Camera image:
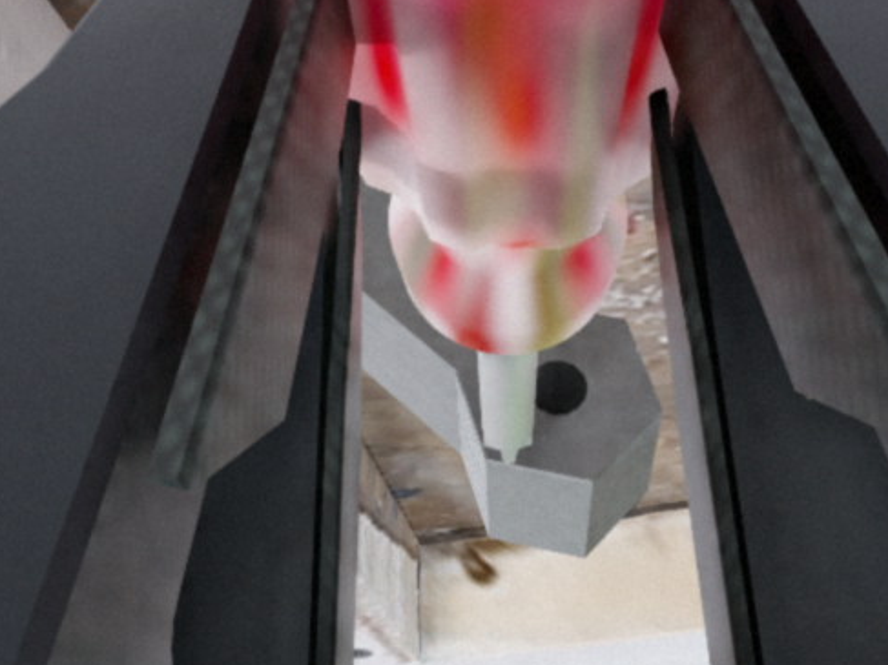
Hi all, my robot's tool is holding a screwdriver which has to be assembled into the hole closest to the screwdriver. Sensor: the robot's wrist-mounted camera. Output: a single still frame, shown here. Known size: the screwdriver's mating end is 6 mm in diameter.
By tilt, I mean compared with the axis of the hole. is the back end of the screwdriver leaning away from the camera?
no

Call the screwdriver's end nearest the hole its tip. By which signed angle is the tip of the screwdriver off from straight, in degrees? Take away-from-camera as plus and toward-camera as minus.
+11°

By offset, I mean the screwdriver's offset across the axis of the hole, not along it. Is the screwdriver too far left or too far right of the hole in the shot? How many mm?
Left, 6.1 mm

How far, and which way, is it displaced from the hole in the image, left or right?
6.1 mm left

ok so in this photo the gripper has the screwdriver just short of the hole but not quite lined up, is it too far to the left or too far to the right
too far to the left

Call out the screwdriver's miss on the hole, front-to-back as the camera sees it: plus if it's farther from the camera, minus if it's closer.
-8.9 mm

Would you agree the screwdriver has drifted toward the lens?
Yes
